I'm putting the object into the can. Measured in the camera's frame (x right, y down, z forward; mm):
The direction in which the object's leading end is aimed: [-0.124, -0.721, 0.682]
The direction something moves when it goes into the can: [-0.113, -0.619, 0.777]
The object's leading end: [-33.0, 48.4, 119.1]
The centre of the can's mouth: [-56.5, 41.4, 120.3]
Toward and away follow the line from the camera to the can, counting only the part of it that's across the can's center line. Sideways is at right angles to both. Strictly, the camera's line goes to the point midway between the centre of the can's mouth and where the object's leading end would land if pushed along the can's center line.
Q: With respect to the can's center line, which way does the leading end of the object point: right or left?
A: Left
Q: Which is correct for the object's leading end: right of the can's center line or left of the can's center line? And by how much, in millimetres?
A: Right, 23 mm
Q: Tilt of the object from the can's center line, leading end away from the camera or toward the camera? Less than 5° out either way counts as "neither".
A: Toward
